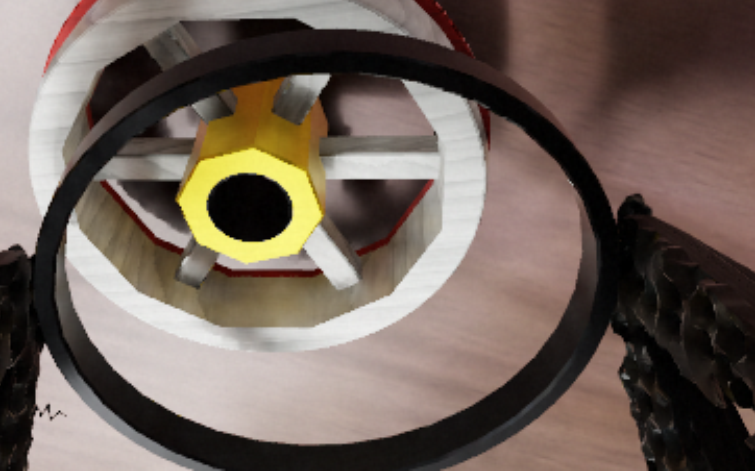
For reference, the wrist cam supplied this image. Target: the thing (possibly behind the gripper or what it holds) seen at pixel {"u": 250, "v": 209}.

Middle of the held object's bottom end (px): (323, 276)
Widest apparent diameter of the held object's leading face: 557 px
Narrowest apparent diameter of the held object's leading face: 423 px
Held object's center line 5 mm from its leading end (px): (325, 304)
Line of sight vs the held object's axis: 44°
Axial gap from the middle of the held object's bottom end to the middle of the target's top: 6.6 mm
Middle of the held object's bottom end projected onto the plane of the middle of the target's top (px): (324, 242)
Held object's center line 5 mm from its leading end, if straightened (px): (322, 304)
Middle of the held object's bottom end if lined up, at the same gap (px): (244, 242)
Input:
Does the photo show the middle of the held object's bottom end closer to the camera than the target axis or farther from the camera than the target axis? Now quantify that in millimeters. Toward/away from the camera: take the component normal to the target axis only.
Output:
Farther, 4.3 mm
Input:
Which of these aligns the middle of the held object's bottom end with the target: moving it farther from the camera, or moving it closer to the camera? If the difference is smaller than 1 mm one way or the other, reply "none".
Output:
Closer
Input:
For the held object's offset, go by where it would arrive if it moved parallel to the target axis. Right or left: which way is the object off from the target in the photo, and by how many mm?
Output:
Right, 10.5 mm
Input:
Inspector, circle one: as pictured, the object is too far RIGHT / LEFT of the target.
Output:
Right
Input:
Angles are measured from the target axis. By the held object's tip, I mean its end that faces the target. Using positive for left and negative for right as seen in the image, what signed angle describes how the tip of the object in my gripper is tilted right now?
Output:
5°
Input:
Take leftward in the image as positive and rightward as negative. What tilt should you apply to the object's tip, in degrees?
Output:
-5°
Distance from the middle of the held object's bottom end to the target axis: 11.4 mm
